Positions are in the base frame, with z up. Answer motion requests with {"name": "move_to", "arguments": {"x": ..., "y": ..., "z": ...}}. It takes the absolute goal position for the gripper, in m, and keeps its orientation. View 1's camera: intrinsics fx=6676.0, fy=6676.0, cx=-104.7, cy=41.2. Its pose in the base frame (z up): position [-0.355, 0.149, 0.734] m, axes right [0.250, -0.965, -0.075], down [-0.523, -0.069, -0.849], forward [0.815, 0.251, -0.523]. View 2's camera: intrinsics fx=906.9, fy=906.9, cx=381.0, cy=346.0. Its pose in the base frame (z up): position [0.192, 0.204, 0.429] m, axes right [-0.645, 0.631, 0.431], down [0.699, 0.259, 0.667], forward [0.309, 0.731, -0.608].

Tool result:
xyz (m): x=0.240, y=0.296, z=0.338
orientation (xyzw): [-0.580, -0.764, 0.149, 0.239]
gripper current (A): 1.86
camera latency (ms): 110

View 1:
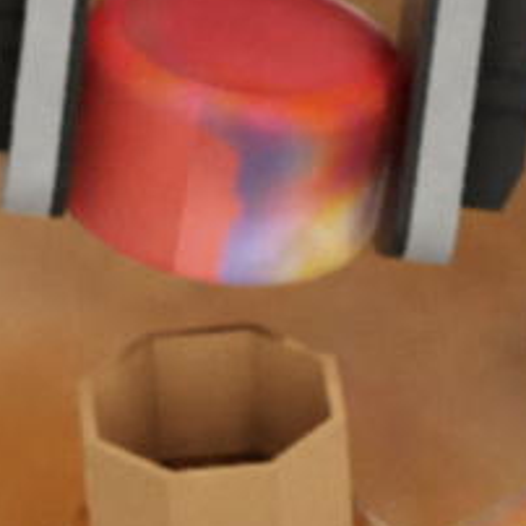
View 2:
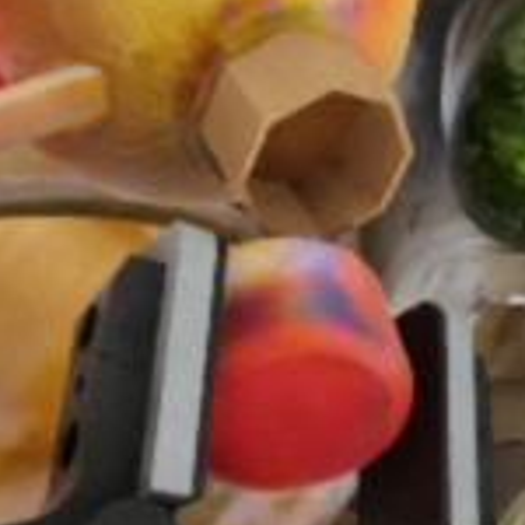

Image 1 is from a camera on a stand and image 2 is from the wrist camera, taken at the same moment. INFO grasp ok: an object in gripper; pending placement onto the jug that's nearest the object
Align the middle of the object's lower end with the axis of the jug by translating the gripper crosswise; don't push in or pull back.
{"name": "move_to", "arguments": {"x": 0.216, "y": 0.292, "z": 0.338}}
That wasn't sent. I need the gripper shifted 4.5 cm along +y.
{"name": "move_to", "arguments": {"x": 0.240, "y": 0.341, "z": 0.338}}
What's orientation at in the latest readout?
[-0.580, -0.764, 0.149, 0.239]
